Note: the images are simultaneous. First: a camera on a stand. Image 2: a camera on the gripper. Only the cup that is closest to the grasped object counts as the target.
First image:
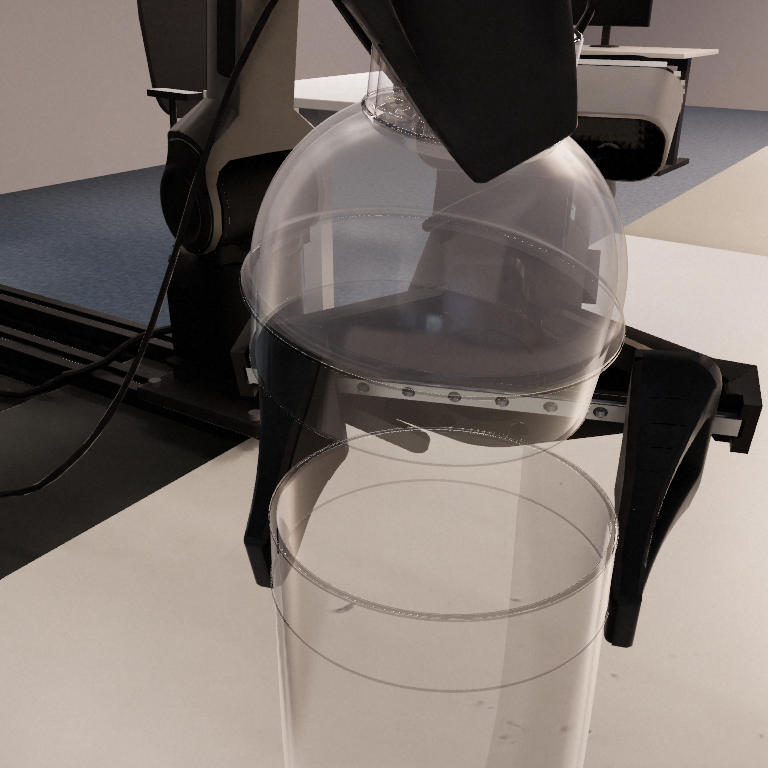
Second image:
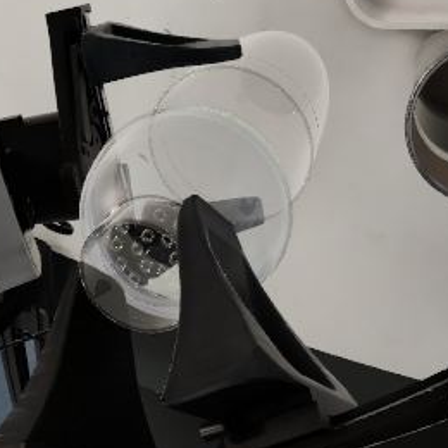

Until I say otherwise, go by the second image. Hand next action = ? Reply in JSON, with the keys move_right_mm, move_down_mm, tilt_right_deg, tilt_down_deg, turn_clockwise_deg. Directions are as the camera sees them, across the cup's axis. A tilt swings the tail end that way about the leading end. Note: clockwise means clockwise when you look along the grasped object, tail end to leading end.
{"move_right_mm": 3.2, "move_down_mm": -7.7, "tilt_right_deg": -5, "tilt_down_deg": 10, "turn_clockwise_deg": 0}
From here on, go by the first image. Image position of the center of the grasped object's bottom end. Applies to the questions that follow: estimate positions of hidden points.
x=421, y=359
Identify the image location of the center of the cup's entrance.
x=441, y=505
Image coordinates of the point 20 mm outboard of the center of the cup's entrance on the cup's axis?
x=444, y=434
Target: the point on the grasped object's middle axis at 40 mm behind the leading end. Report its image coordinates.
x=448, y=199
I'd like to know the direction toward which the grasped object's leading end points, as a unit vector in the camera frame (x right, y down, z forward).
[-0.12, 0.83, 0.54]
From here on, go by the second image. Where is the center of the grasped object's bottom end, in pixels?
x=197, y=197
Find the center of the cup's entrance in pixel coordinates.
x=227, y=149
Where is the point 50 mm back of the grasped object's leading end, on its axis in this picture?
x=162, y=244
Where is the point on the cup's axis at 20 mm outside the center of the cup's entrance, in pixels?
x=215, y=166
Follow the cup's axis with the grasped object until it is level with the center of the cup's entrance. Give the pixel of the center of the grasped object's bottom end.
x=221, y=162
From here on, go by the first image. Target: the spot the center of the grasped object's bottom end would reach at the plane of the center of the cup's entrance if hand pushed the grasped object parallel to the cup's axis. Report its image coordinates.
x=417, y=492
